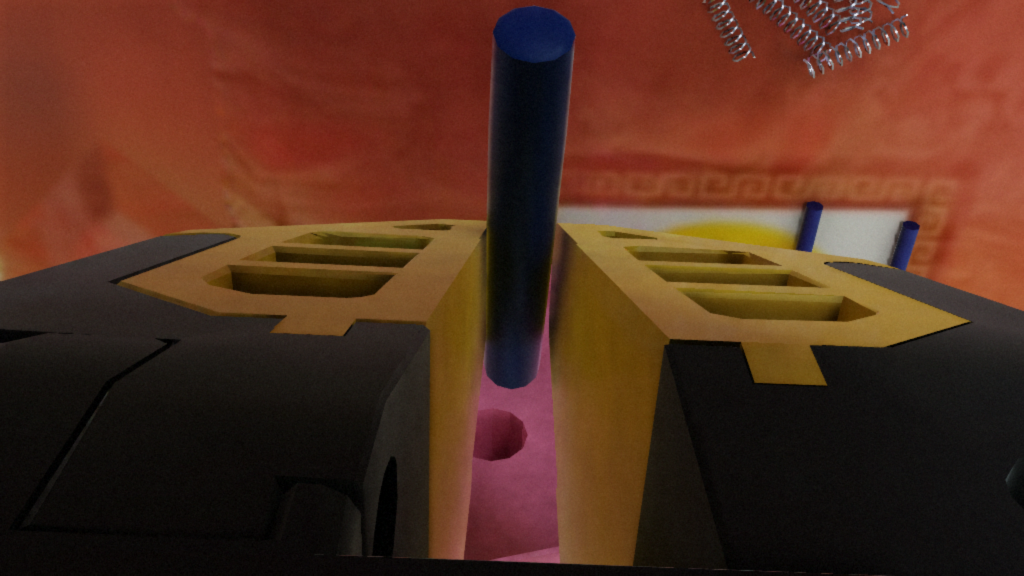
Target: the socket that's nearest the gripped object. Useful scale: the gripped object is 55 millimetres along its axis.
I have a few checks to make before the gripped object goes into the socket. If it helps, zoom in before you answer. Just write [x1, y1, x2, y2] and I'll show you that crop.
[190, 60, 700, 570]
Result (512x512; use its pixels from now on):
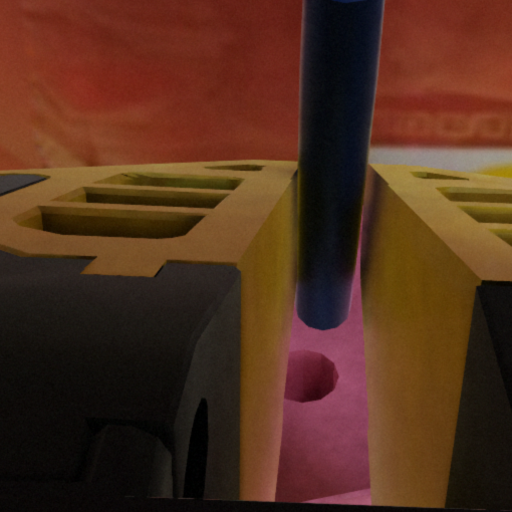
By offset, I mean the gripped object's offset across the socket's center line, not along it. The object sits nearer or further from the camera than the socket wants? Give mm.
Nearer, 11.1 mm.
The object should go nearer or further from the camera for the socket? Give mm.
Further, 11.1 mm.
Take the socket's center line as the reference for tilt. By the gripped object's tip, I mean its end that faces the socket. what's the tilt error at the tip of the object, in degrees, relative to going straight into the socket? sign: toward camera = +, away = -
-18°
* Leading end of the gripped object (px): (322, 307)
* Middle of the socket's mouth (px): (303, 375)
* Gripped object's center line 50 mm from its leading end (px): (342, 15)
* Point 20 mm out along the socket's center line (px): (305, 274)
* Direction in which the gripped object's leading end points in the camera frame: [-0.03, 0.55, 0.83]
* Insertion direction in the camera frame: [-0.03, 0.78, 0.63]
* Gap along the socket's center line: 24.4 mm
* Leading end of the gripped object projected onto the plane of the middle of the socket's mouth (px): (317, 434)
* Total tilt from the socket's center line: 18 degrees
